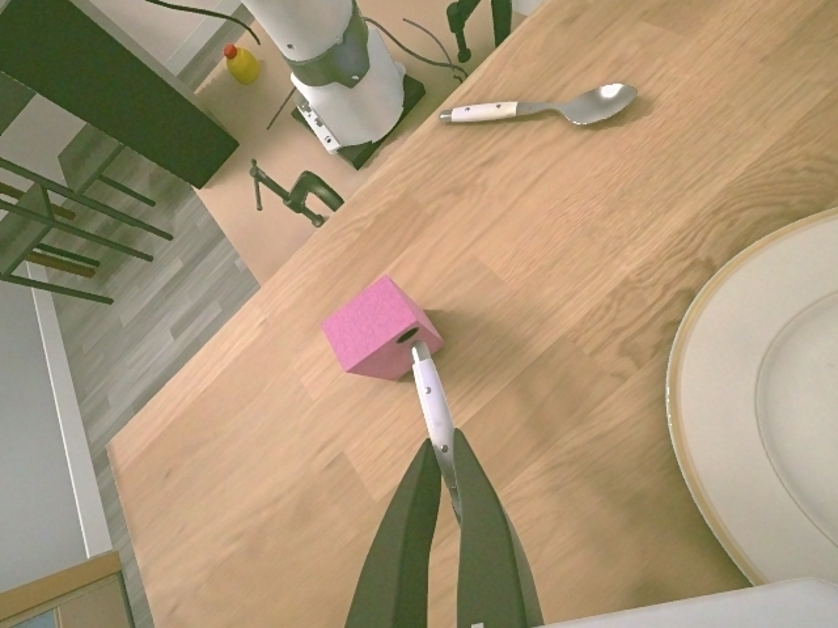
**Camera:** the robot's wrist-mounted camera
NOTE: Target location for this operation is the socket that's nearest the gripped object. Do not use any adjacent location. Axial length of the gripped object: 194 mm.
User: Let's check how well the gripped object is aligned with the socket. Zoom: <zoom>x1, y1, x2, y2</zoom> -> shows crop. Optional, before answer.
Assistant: <zoom>360, 300, 500, 440</zoom>
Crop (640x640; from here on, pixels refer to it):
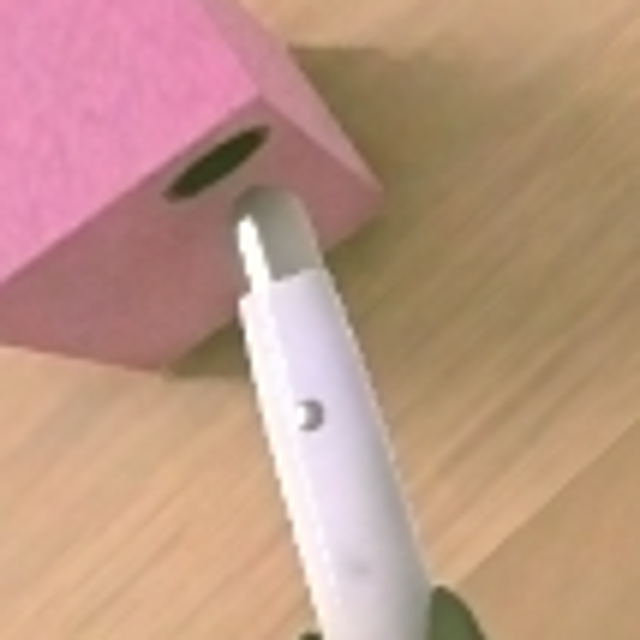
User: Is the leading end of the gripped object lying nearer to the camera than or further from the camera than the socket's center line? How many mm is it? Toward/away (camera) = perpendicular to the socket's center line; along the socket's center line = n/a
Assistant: Unclear from this view: probably between 2 mm nearer and 9 mm further. A closer look or another angle would help.
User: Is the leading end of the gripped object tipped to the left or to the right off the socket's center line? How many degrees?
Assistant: Right, 15.5°
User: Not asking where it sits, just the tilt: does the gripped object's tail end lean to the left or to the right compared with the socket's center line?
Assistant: Left
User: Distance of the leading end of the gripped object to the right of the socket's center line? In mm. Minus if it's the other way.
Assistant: 3
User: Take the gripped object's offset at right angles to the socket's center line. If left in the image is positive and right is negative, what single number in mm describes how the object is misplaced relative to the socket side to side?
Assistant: -3 mm
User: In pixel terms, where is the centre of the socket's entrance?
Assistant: [217, 163]
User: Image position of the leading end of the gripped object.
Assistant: [254, 186]
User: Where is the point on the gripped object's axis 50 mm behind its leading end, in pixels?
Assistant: [360, 543]
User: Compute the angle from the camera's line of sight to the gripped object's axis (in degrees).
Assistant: 70.4°
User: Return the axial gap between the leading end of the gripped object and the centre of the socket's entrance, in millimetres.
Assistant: 5 mm
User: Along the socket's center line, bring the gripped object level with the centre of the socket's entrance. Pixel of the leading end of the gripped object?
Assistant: [236, 159]
